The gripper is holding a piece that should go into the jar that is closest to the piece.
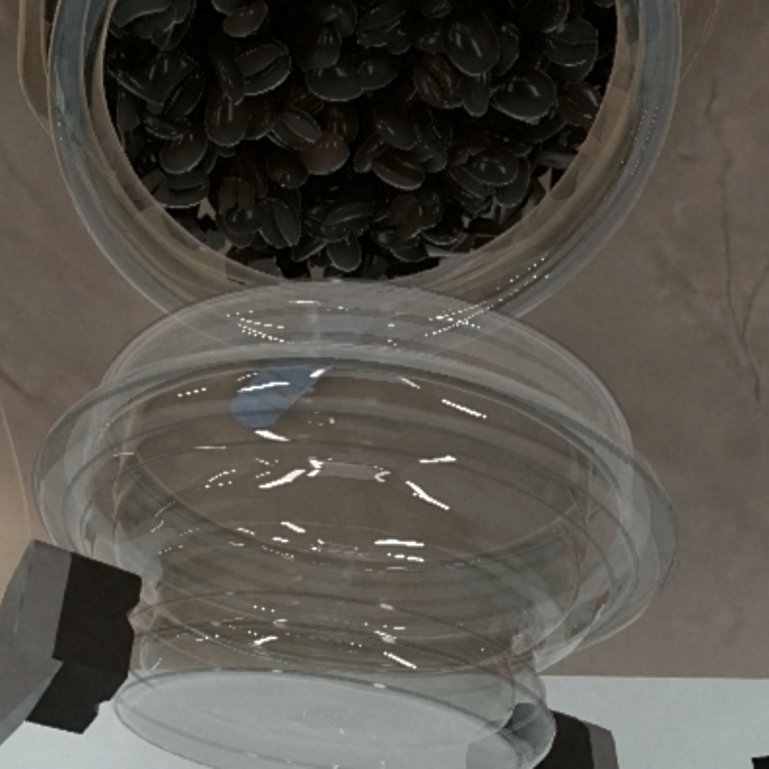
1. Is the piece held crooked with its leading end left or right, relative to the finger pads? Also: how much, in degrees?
0 degrees
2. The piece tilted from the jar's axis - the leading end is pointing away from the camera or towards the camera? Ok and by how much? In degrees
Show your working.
Leading end at (354, 453)
30 mm back along its center line: (330, 629)
If it were straight, that would be at (355, 617)
The difference has a component of 14.9 px away from the camera
At about 3.58 px/mm, that's 14.9 / 3.58 = 4.2 mm
Its tail end leans asin(4.2 / 30) = 8° that way, so its leading end points towards the camera
Answer: towards, 8 degrees
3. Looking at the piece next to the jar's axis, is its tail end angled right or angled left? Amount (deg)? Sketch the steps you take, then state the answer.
Leading end at (354, 453)
30 mm back along its center line: (330, 629)
If it were straight, that would be at (355, 617)
The difference has a component of 25.5 px left
At about 7.02 px/mm, that's 25.5 / 7.02 = 3.6 mm
Its tail end leans asin(3.6 / 30) = 7° that way, so its leading end points right
Answer: left, 7 degrees
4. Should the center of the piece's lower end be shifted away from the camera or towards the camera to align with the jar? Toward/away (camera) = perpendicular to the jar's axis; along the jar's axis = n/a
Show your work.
Leading end at (354, 453), jar at (353, 152)
Gap along the axis ≈ 40.8 mm
Pushed straight in, it lands at (352, 274)
Its miss has a component of 121.9 px away from the camera
Scale that way ≈ 5.11 px/mm
Offset = 121.9 / 5.11 = 23.9 mm
Answer: towards
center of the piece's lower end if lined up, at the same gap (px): (355, 338)
